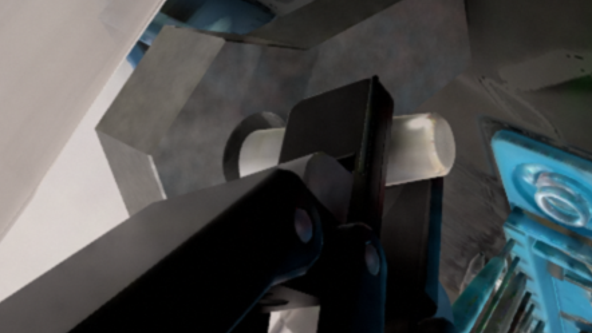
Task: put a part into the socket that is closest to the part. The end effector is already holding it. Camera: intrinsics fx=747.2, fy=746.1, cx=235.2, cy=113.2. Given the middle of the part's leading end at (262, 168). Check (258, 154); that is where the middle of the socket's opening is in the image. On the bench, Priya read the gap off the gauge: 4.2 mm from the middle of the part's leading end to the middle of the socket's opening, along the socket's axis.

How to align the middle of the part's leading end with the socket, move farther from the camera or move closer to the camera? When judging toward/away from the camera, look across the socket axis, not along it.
Farther

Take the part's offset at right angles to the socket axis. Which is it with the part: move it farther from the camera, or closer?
Move it farther from the camera, 1.1 mm.

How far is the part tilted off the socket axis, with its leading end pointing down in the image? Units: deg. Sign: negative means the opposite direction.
24

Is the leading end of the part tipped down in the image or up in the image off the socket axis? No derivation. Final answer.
Down

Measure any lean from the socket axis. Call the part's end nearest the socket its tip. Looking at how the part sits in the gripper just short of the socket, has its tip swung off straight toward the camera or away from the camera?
Its tip has swung 6° toward the camera.

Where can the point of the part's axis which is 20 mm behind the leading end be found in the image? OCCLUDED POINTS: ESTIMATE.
(336, 158)

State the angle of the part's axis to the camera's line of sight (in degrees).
53

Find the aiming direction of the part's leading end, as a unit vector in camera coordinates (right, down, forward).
[-0.77, 0.16, 0.62]

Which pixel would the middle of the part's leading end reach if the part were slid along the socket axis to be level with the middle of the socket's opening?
(250, 163)
